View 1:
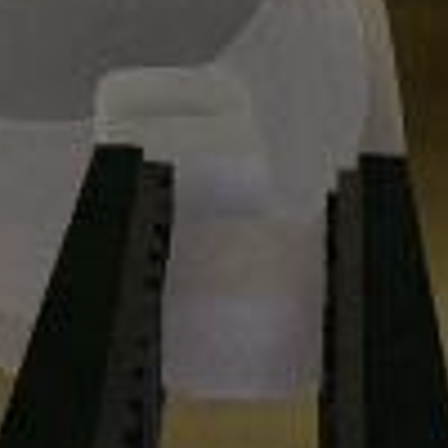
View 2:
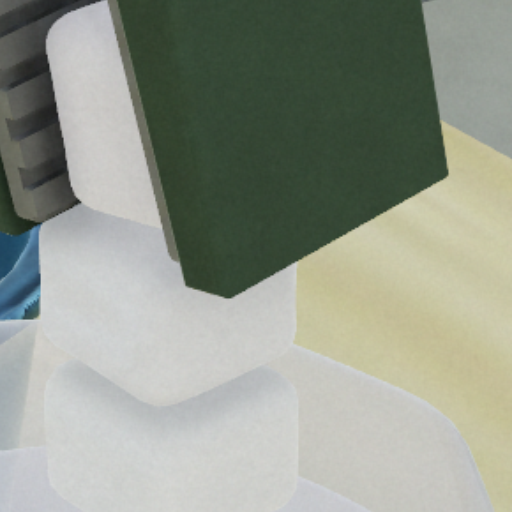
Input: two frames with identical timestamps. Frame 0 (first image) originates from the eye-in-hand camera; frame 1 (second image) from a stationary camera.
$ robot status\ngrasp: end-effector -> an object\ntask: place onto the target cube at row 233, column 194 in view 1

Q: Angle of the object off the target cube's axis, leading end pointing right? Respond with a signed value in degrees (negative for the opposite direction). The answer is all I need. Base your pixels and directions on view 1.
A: 12
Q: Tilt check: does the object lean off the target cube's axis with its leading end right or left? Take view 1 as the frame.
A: right
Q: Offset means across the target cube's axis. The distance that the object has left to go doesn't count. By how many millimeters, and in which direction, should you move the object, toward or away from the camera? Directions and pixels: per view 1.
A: 3.6 mm toward the camera
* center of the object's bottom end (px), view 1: (248, 264)
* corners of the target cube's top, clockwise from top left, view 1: (121, 170), (268, 162), (264, 293), (120, 304)
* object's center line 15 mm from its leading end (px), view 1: (242, 345)
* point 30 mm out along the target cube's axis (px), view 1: (247, 390)
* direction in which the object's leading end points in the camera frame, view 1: [-0.01, -0.41, 0.91]
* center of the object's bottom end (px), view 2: (188, 205)
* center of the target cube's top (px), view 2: (168, 212)
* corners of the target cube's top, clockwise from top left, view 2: (35, 206), (179, 153), (301, 219), (155, 276)
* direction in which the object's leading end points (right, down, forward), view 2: [0.18, 0.95, 0.24]
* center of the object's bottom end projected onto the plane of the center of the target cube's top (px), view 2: (188, 243)
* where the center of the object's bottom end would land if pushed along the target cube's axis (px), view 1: (242, 249)
